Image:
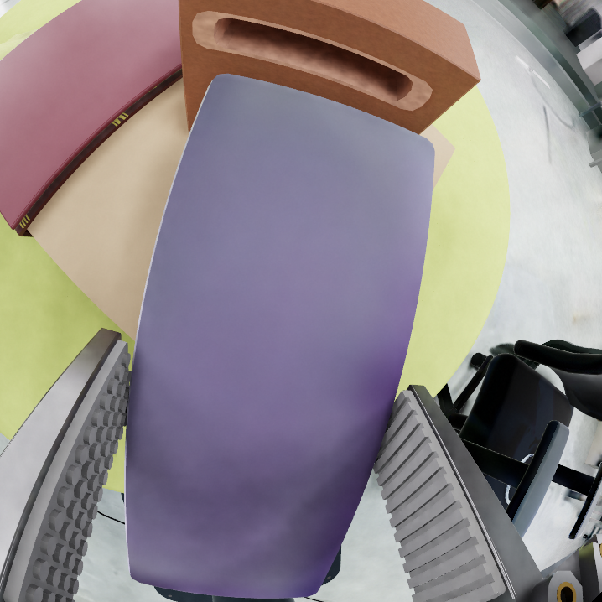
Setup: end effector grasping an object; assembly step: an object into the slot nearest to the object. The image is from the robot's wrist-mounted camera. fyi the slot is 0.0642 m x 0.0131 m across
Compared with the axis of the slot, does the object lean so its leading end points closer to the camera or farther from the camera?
Closer

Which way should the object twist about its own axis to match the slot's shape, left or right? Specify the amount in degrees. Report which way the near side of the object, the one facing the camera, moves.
1 deg right

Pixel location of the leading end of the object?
[329, 107]

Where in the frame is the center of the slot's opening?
[315, 56]

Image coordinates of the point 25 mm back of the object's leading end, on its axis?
[312, 189]

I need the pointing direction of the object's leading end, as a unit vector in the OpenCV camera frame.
[0.21, -0.98, 0.06]

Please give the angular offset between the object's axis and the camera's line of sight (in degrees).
53

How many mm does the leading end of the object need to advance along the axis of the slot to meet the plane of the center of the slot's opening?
21.4 mm

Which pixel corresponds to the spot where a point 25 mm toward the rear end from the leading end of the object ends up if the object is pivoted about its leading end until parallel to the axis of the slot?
[314, 185]

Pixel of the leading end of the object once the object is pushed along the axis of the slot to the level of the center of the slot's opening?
[338, 61]
